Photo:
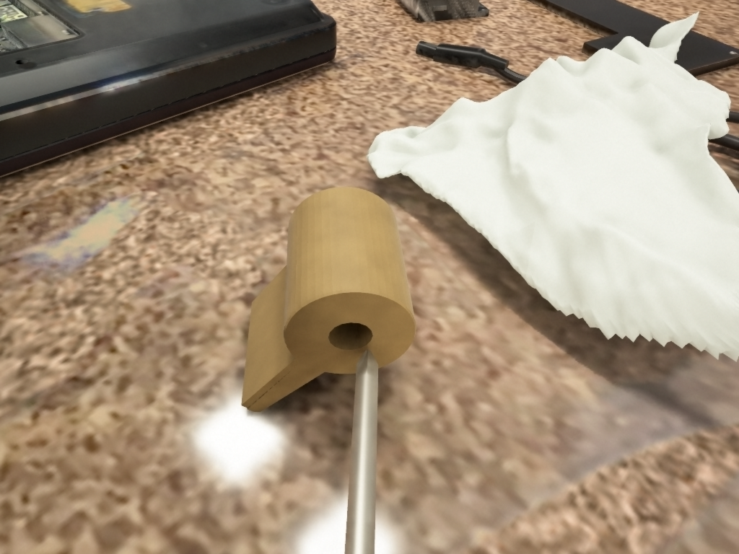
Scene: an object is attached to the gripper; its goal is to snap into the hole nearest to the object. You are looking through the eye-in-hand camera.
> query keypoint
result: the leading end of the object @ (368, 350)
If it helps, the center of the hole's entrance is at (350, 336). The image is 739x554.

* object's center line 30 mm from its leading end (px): (363, 461)
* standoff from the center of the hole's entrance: 1 mm
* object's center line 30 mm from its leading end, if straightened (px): (379, 472)
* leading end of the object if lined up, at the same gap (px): (350, 341)
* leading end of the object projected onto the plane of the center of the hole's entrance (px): (367, 345)

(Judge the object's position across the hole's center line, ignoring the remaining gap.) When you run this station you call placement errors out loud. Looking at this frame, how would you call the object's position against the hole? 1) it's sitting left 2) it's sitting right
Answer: 2

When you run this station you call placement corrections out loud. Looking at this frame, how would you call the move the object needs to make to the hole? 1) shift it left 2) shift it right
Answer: 1

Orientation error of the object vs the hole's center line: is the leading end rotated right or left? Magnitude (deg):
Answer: right, 6 deg

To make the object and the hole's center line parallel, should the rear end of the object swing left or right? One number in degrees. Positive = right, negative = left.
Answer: +6

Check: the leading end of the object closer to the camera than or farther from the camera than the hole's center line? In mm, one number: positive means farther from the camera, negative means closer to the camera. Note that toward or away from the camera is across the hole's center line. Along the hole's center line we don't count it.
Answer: +4

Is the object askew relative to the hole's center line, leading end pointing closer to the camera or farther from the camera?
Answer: farther

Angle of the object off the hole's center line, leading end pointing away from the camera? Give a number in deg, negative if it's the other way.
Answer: +9
